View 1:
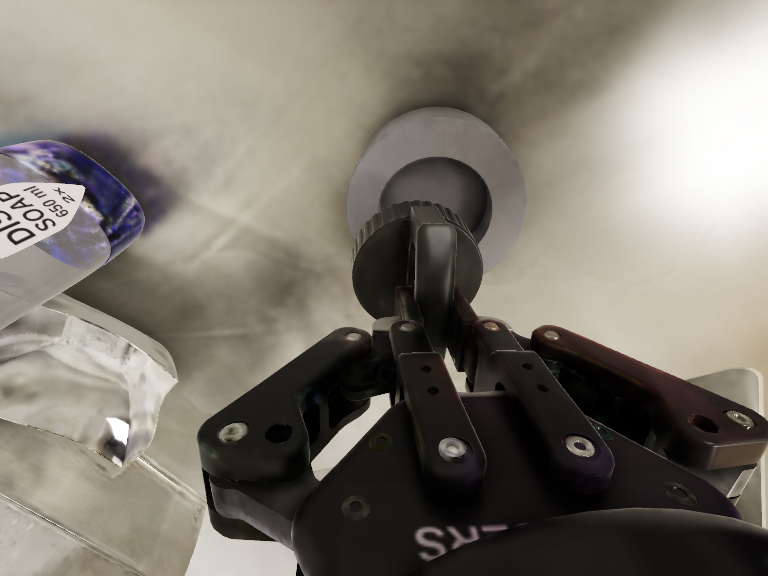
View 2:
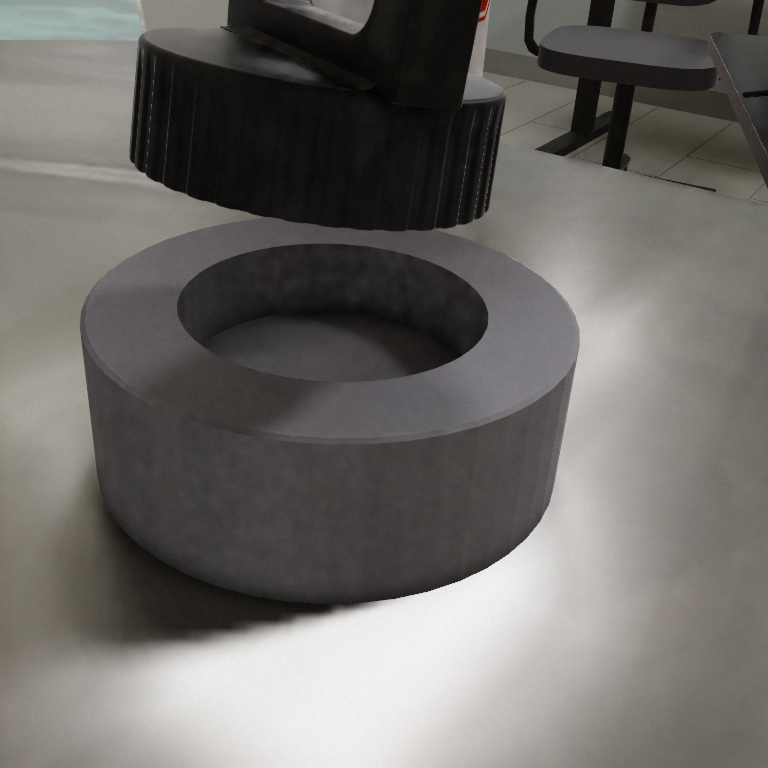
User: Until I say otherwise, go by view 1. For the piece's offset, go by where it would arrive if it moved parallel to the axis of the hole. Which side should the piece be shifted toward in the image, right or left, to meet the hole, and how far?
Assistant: Right, 13.3 mm
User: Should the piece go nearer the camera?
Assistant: Yes
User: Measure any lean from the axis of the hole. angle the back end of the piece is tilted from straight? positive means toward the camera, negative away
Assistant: +2°
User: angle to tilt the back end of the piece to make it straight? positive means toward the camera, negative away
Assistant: -2°
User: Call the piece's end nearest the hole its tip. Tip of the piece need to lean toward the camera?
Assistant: Yes
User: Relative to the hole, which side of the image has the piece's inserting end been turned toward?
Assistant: Left
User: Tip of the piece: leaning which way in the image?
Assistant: Left
